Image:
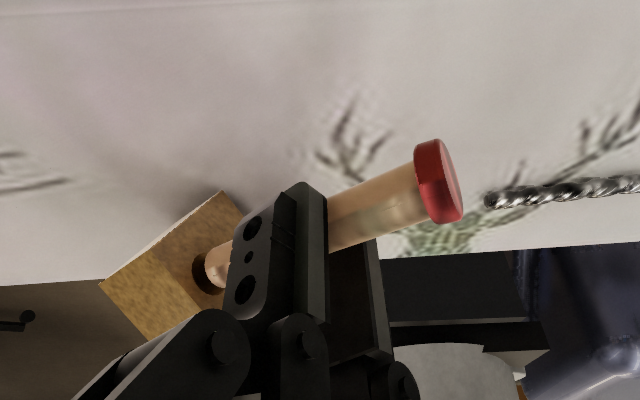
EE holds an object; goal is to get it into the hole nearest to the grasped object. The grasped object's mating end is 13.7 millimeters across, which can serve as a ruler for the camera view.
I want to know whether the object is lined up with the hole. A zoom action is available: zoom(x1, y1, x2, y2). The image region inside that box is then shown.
zoom(180, 220, 280, 320)
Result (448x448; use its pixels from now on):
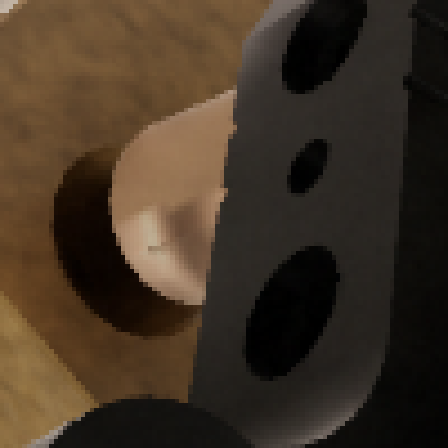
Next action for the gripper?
Swing the object's tail end 5° up in the image and 6° away from the camera, pivoting on its leading end. Shift the object 1 mm away from the camera. Then push it straight in.
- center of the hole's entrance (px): [138, 239]
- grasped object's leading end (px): [185, 213]
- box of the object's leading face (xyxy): [104, 122, 261, 306]
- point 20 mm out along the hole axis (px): [314, 140]
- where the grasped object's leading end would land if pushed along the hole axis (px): [130, 244]
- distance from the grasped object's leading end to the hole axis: 1 mm
